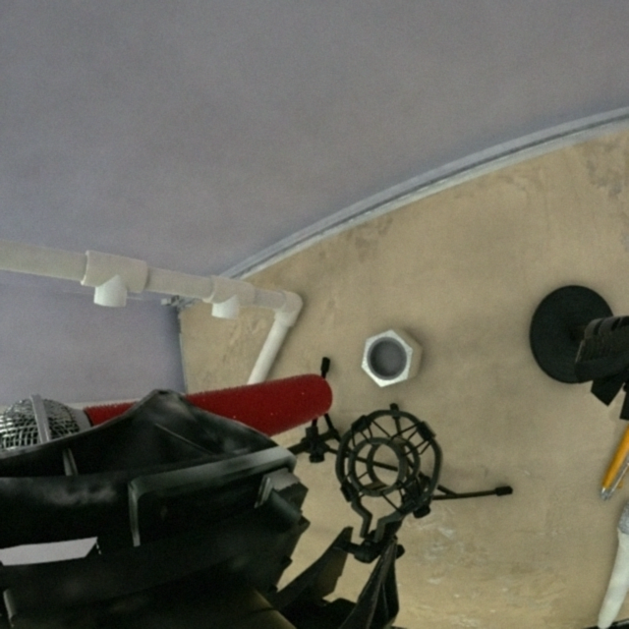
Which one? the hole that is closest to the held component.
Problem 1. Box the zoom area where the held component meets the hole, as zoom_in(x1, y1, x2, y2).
zoom_in(190, 270, 490, 570)
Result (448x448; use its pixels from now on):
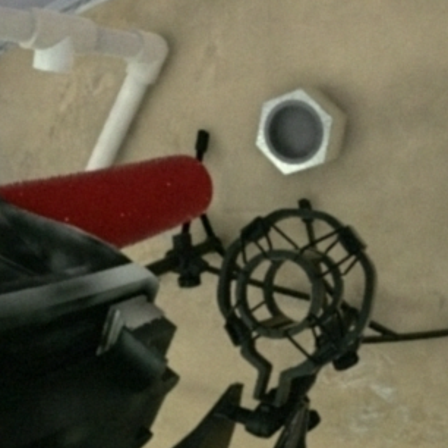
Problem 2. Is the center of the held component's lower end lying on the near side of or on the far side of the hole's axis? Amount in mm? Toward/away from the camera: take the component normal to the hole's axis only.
14 mm to the far side
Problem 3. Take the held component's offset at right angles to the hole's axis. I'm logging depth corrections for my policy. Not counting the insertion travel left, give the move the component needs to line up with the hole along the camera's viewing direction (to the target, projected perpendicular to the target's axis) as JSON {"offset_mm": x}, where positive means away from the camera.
{"offset_mm": -14}
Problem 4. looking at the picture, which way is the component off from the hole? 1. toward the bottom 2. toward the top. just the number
1
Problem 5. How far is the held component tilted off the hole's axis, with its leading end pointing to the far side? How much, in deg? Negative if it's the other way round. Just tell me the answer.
3
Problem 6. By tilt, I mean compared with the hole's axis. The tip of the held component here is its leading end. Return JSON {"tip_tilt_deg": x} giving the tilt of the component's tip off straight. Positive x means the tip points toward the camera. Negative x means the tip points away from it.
{"tip_tilt_deg": -3}
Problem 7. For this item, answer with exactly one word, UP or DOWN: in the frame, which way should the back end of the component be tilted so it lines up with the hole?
UP
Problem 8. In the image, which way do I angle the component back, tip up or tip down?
Tip down
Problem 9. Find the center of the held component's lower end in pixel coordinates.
(185, 186)
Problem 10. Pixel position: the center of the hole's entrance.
(292, 132)
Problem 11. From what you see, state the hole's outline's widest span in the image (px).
55
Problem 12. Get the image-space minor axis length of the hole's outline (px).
50
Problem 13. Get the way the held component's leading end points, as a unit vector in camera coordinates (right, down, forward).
[0.54, 0.05, 0.84]
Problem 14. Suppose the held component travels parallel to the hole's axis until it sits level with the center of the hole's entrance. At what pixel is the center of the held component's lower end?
(283, 159)
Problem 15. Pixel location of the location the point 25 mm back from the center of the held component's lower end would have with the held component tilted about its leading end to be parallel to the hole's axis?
(157, 193)
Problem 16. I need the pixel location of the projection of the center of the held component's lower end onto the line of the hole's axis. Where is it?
(197, 147)
